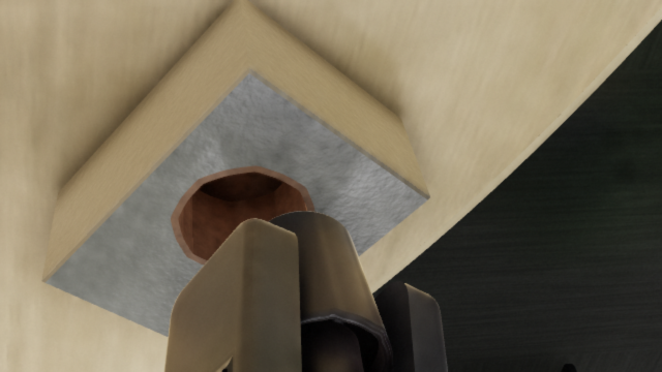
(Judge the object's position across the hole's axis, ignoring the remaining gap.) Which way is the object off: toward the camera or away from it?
Toward the camera, 3.3 mm.

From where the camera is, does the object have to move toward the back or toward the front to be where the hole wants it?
back

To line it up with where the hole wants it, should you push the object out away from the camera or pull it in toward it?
Push out

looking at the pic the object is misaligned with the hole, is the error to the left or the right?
to the right

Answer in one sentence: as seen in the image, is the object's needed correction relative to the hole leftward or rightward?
Its needed correction is leftward.

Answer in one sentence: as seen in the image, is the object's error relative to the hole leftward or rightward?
Its error is rightward.

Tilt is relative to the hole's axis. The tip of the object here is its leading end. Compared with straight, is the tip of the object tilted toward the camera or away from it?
The tip is tilted 7° away from the camera.
